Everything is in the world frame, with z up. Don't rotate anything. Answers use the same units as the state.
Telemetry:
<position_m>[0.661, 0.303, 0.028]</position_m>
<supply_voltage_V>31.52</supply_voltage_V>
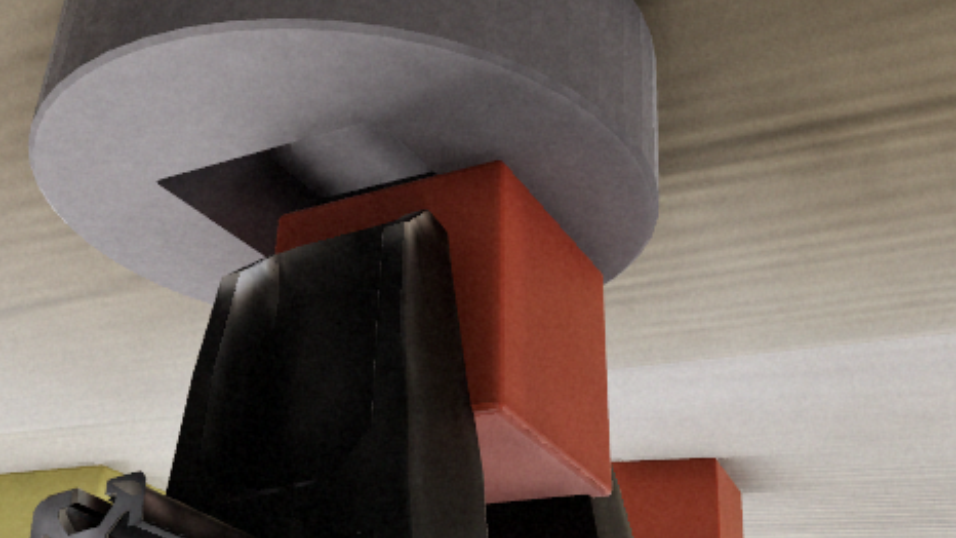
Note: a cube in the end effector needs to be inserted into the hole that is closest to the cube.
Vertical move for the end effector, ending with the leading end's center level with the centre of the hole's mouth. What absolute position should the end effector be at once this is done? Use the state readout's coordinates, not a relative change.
[0.661, 0.303, 0.027]
